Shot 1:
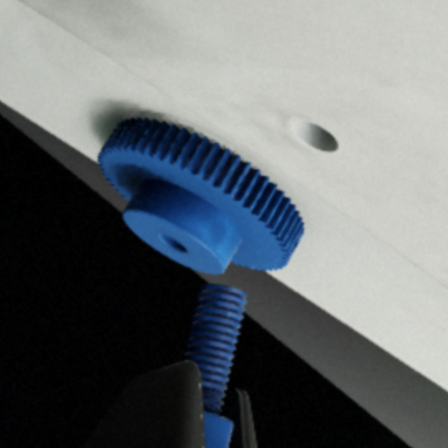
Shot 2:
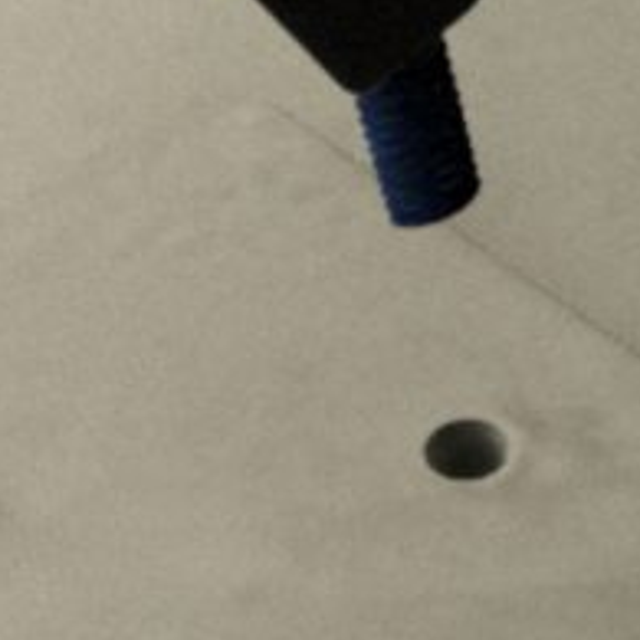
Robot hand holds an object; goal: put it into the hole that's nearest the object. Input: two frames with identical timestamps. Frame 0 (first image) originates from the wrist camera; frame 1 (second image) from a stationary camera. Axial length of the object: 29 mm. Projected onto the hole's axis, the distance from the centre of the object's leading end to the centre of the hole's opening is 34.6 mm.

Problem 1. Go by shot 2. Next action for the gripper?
Swing the object's rear end 12 degrees to the right and 10 degrees toward the viewer, pivoting on its leading end. Shift the object 2.4 mm to the right and 4.2 mm away from the viewer. Then slide it straight in.

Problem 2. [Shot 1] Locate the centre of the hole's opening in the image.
(315, 137)

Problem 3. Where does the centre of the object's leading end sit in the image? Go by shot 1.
(224, 291)

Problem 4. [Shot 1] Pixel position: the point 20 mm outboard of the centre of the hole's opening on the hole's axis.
(264, 227)

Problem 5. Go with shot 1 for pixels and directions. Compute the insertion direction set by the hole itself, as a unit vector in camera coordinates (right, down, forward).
[0.48, -0.85, 0.24]

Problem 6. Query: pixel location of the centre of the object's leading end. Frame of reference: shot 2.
(434, 201)

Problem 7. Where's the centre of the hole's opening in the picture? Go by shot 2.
(467, 448)

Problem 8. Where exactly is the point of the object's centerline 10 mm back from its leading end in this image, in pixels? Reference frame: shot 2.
(404, 90)

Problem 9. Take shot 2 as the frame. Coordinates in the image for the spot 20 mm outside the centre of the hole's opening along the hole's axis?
(464, 302)

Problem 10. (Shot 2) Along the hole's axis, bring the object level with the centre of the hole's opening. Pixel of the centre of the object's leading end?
(444, 478)

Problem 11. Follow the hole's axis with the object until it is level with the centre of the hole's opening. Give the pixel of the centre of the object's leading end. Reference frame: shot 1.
(317, 124)
